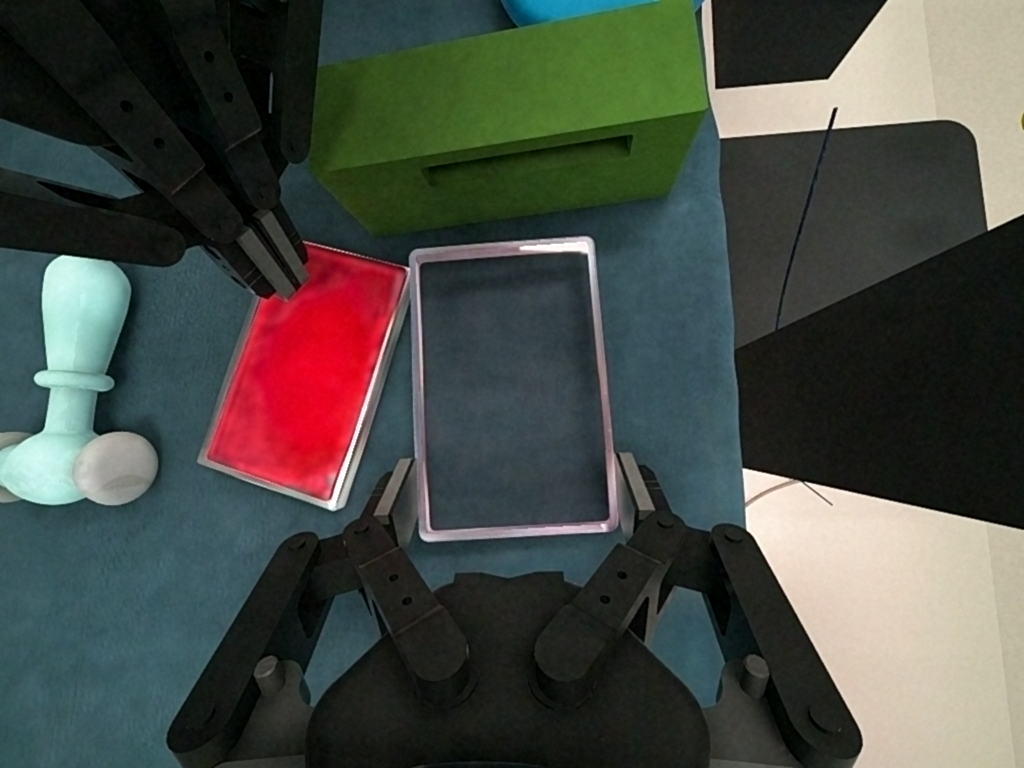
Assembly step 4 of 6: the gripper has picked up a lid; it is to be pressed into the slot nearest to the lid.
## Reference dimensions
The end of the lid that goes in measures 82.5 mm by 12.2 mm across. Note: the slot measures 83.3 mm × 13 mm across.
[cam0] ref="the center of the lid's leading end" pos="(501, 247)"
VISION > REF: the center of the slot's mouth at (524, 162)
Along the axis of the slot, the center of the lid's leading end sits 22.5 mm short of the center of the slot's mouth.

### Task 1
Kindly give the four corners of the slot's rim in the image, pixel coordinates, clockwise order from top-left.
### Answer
(418, 167), (634, 133), (629, 156), (429, 186)
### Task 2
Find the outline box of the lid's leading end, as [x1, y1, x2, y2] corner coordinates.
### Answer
[410, 233, 591, 259]
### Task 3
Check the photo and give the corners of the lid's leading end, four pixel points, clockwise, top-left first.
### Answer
(410, 248), (591, 233), (588, 245), (417, 259)
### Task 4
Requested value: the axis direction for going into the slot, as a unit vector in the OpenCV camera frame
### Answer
[-0.08, -0.99, 0.12]
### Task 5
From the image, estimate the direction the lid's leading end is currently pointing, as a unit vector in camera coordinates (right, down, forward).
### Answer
[-0.06, -0.99, 0.11]
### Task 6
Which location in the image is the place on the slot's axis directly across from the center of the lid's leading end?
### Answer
(529, 215)
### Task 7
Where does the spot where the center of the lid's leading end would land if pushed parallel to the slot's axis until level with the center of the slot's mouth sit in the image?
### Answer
(497, 200)
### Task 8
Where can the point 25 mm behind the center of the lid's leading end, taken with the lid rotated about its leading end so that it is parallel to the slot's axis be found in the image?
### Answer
(505, 300)
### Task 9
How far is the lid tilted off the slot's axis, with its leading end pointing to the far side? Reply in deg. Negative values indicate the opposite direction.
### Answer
-1
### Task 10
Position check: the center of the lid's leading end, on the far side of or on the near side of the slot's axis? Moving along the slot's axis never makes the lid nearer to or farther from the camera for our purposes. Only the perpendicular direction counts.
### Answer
Far side
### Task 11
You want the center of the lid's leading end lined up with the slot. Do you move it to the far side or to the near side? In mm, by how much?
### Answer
25.4 mm to the near side
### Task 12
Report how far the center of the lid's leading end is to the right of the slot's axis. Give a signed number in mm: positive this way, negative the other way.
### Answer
-13.1
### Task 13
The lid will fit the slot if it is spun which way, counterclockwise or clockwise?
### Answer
counterclockwise
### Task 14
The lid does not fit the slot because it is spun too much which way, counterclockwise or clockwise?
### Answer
clockwise
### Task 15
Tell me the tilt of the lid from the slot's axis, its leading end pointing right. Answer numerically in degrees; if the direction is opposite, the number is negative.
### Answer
1
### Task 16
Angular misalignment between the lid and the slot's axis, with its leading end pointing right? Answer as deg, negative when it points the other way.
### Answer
1
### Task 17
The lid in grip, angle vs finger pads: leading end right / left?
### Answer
Left
